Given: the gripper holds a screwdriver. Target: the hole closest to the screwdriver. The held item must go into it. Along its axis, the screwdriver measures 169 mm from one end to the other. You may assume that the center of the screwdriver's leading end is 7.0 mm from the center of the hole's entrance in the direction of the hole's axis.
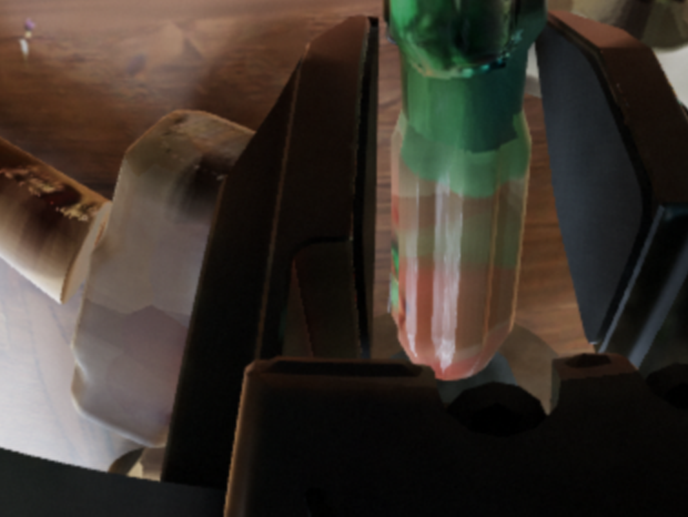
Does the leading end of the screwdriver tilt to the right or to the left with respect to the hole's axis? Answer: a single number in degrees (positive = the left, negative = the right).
-3.1
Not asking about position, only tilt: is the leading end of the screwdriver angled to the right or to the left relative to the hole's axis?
Right
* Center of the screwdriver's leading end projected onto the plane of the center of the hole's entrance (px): (446, 379)
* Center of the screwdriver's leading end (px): (450, 355)
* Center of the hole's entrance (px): (449, 382)
